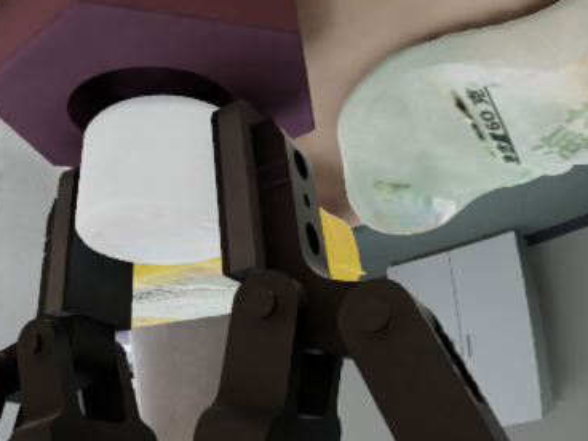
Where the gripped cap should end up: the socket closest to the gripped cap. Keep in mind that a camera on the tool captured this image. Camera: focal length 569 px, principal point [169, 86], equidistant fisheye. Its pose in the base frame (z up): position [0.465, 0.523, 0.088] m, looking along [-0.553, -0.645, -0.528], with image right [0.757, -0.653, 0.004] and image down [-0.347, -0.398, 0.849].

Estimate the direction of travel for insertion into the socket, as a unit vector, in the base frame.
[0.00, 0.00, -1.00]

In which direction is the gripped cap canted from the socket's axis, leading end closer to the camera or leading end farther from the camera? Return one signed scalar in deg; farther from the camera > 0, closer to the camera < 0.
+5

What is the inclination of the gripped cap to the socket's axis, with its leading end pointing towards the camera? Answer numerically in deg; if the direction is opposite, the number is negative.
-5

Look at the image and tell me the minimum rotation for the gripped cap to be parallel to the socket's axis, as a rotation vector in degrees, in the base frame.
[4, -3, 0]

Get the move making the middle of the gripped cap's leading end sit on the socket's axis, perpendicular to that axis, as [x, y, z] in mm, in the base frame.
[1.8, 6.6, 0.0]

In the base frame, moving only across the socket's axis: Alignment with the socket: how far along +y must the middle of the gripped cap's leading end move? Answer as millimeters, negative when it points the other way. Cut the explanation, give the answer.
+6.6

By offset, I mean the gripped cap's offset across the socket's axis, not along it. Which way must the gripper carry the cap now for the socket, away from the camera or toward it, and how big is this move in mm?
Toward the camera, 6.1 mm.

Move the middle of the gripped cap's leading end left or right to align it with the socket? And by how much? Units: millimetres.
left, 3.1 mm

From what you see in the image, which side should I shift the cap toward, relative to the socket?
The left

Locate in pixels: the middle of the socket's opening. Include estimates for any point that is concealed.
[151, 113]

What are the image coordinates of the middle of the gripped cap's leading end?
[164, 139]

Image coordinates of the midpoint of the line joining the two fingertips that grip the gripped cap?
[168, 175]

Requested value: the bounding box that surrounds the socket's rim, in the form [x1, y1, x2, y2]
[67, 66, 234, 149]

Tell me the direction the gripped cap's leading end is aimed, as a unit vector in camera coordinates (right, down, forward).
[0.01, -0.80, 0.60]

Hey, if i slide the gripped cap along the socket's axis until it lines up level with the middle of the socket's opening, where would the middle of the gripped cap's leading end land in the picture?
[164, 126]

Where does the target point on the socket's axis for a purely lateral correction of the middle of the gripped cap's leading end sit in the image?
[150, 127]
